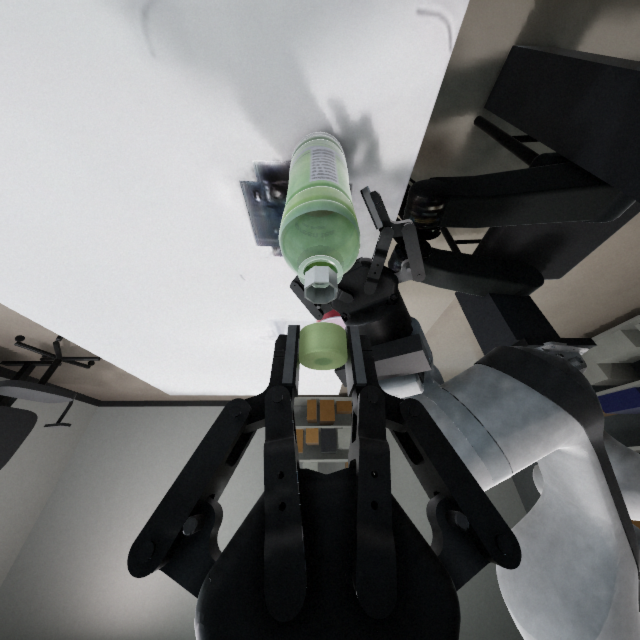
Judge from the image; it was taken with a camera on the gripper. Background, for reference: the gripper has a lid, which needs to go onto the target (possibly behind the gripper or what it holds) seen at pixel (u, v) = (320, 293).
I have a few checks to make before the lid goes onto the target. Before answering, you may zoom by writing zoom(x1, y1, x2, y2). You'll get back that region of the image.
zoom(260, 250, 390, 380)
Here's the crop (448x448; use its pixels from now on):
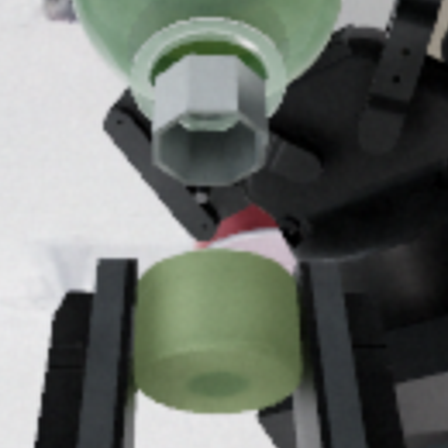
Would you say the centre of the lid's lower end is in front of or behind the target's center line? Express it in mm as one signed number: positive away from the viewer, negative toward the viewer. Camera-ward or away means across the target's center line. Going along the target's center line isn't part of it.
6.7
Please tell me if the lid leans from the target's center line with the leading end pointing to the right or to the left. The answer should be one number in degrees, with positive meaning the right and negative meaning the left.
0
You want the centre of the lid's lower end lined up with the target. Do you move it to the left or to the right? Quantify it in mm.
0.8 mm left
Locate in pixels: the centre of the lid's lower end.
(216, 292)
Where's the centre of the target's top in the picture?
(209, 150)
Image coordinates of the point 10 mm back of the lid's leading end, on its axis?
(216, 342)
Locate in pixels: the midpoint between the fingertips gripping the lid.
(216, 316)
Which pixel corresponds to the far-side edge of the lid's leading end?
(216, 330)
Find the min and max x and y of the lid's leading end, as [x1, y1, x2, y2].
[136, 248, 296, 330]
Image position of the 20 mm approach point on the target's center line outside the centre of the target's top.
(211, 233)
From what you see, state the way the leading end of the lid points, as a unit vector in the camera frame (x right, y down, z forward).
[0.00, -0.82, 0.57]
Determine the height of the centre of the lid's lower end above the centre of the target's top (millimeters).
28.6
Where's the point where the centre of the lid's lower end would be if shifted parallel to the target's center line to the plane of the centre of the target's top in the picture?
(214, 172)
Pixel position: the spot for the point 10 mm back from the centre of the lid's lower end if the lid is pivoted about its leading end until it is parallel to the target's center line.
(217, 342)
